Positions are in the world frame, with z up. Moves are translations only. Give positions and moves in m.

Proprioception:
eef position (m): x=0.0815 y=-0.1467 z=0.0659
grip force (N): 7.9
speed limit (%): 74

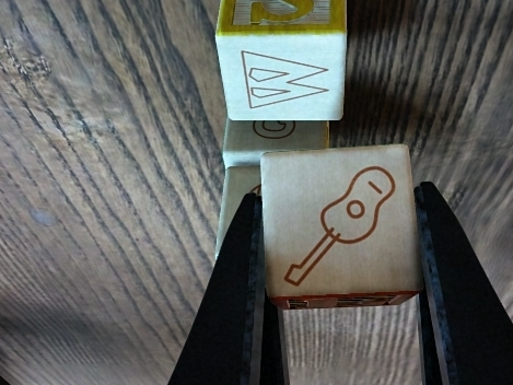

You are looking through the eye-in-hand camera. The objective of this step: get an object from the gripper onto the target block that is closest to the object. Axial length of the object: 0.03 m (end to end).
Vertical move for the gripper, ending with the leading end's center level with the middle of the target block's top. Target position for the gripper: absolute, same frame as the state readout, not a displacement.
x=0.0815 y=-0.1467 z=0.0429
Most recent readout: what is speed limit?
74%
